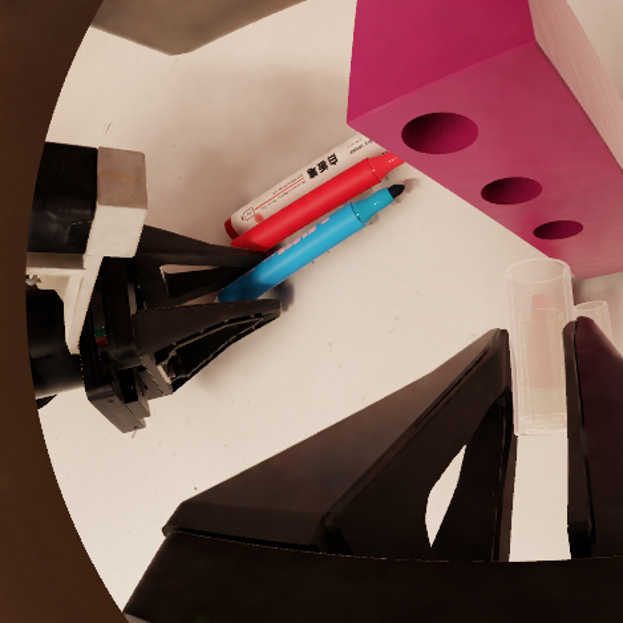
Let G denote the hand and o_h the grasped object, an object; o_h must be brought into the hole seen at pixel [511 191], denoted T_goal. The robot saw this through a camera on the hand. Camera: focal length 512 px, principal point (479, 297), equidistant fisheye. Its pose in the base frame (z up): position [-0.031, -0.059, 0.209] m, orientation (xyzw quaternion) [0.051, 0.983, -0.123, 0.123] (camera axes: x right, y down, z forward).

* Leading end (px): (536, 271)
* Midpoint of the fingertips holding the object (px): (543, 351)
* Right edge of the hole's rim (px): (542, 188)
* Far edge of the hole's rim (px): (513, 204)
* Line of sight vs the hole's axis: 64°
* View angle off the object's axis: 67°
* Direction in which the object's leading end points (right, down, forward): [-0.04, -0.94, 0.34]
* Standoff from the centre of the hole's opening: 26.3 mm
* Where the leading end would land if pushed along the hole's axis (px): (525, 169)

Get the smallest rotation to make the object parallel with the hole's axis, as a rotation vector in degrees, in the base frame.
[-6, 0, 1]

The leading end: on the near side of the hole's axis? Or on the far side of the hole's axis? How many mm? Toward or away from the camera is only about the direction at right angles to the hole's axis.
11.4 mm to the near side

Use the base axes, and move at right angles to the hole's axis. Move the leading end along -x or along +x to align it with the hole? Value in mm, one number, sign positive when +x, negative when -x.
+5.6

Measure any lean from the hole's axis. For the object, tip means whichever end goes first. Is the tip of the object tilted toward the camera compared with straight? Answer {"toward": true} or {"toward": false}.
{"toward": false}

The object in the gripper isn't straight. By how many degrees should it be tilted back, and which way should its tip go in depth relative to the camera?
5°, tip toward the camera

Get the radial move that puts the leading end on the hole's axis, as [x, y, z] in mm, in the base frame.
[5.6, 0.0, -10.8]

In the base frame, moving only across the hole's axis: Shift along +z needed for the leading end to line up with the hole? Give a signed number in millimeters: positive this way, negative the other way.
-10.8
